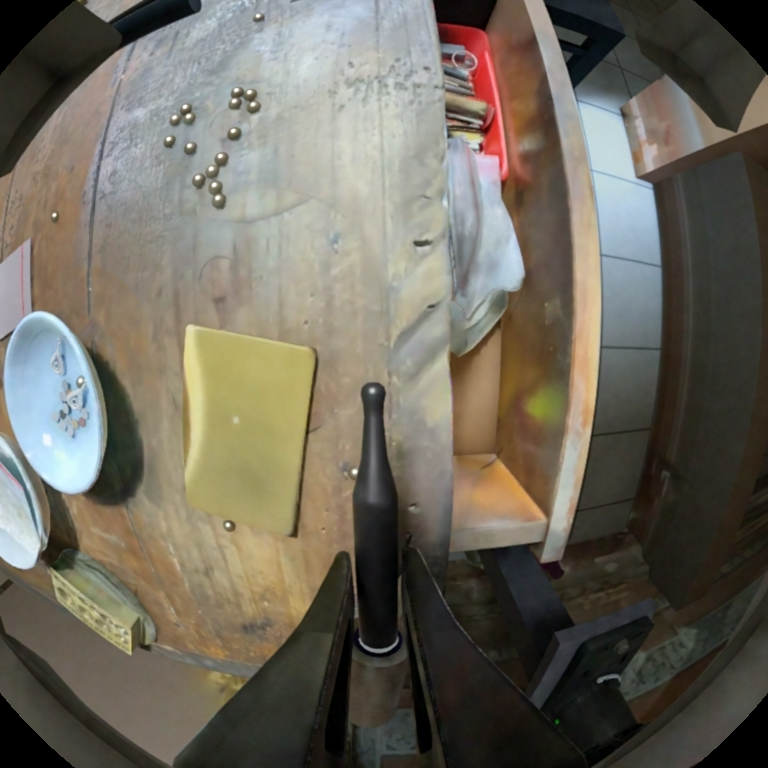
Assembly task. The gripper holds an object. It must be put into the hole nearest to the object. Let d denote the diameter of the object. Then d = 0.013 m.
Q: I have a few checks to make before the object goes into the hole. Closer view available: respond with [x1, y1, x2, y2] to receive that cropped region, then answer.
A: [280, 550, 450, 720]
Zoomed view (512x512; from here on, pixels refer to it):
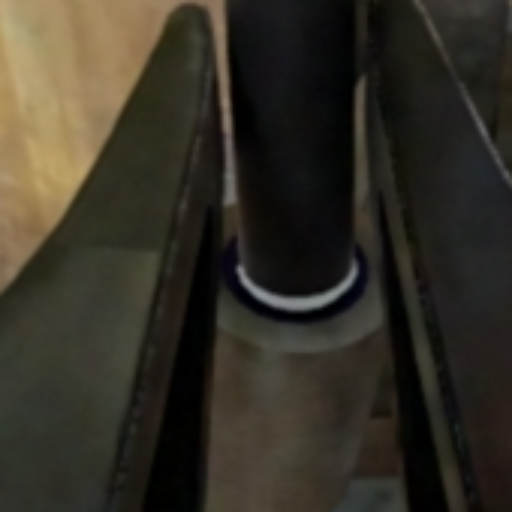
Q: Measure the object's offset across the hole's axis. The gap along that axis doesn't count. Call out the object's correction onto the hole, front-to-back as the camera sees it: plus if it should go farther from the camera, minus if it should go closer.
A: +3.0 mm
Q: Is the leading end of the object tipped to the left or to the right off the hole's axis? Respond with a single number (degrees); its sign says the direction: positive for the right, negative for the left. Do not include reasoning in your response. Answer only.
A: +6
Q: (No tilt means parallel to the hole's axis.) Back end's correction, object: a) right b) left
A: a
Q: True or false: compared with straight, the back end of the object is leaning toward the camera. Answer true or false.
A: false
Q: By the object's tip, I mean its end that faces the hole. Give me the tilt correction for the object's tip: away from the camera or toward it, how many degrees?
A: Away from the camera, 7°
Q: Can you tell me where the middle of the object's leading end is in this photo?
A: (298, 280)
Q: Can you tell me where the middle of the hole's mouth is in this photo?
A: (295, 267)
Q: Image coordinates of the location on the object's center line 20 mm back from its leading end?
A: (294, 157)
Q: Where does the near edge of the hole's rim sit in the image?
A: (288, 318)
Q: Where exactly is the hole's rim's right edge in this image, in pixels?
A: (362, 274)
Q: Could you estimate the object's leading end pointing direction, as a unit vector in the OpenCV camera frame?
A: [0.01, 1.00, 0.06]
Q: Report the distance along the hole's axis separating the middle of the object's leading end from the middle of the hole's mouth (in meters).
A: 0.0016 m
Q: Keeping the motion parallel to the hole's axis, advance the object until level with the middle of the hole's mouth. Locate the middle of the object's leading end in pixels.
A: (297, 287)
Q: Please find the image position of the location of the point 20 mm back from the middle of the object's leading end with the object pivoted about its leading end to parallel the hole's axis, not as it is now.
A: (312, 175)
